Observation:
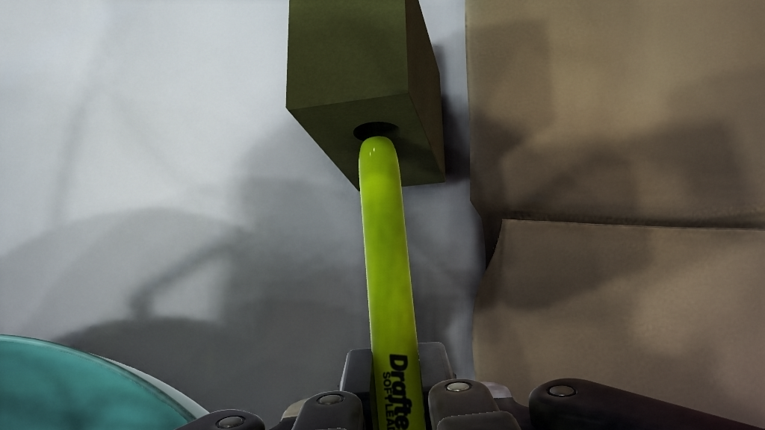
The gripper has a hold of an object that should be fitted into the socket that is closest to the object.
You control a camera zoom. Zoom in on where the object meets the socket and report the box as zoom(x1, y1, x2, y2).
zoom(280, 70, 470, 260)
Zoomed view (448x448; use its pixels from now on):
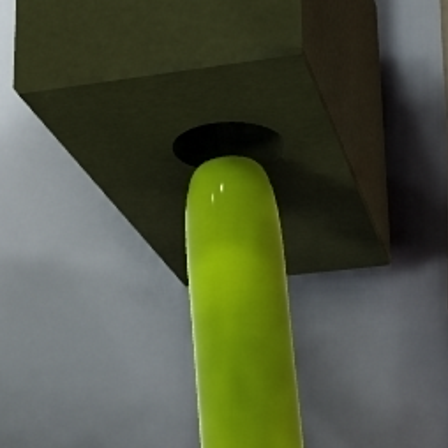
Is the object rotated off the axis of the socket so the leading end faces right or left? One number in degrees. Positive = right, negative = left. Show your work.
Leading end at (227,167)
30 mm back along its center line: (249,400)
If it were straight, that would be at (232,402)
The difference has a component of 17.1 px right
At about 8.54 px/mm, that's 17.1 / 8.54 = 2.0 mm
Its back end leans asin(2.0 / 30) = 4° that way, so its leading end points left
=> -4
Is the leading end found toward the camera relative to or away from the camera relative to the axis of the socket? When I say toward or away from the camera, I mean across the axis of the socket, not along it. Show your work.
Leading end at (227,167), socket at (229,147)
Gap along the axis ≈ 1.3 mm
Pushed straight in, it lands at (227,157)
Its miss has a component of 10.2 px away from the camera
Scale that way ≈ 3.5 px/mm
Offset = 10.2 / 3.5 = 2.9 mm
=> Away
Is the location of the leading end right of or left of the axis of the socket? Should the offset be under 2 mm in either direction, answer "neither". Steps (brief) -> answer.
Leading end at (227,167), socket at (229,147)
Gap along the axis ≈ 1.3 mm
Pushed straight in, it lands at (227,157)
Its miss has a component of 2.2 px left
Scale that way ≈ 8.13 px/mm
Offset = 2.2 / 8.13 = 0.3 mm
=> neither
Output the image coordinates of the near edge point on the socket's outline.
(228,121)
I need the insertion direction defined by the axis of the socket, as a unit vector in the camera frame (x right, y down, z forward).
[-0.02, -0.95, 0.30]
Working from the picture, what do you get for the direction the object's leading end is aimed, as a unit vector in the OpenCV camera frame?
[-0.09, -0.95, 0.31]
